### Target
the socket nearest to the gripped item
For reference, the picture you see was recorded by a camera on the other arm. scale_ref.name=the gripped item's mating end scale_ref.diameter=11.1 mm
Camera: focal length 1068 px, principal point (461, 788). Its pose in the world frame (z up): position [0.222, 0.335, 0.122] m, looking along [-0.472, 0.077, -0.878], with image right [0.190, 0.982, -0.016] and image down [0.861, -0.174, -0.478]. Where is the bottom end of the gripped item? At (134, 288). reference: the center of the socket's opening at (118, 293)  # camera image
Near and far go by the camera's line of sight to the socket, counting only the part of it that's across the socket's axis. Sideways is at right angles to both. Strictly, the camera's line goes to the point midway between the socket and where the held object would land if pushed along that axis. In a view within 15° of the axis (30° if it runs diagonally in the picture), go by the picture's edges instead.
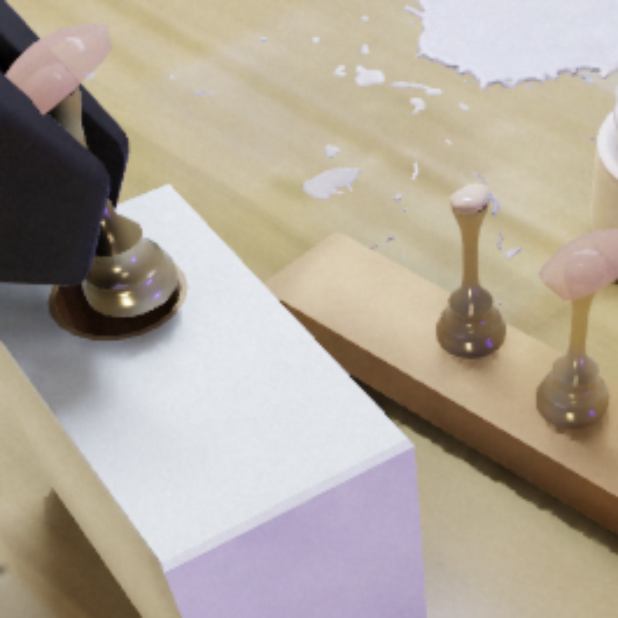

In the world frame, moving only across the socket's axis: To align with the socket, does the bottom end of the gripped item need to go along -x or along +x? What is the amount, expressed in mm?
3.9 mm -x
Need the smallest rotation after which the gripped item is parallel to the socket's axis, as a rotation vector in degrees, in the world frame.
[-5, 2, 0]
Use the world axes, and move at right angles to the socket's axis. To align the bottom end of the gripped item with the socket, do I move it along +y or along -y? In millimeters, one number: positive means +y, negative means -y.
-2.7
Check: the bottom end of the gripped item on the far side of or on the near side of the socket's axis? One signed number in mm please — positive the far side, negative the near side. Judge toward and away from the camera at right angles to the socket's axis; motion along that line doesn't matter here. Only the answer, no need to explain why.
-4.3
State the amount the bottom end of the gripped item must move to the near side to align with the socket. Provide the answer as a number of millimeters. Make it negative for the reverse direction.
-4.3
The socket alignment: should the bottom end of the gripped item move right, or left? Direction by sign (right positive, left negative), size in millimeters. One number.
-2.0
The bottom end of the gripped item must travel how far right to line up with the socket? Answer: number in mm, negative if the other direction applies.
-2.0
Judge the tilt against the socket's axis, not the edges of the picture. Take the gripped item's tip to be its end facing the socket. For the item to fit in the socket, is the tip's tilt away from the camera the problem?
No
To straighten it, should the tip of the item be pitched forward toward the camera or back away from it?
The tip should be pitched back away from the camera.
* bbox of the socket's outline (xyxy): [55, 254, 180, 335]
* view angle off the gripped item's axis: 58°
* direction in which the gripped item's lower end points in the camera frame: [0.11, 0.49, 0.87]
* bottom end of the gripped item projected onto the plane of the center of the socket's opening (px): (141, 311)
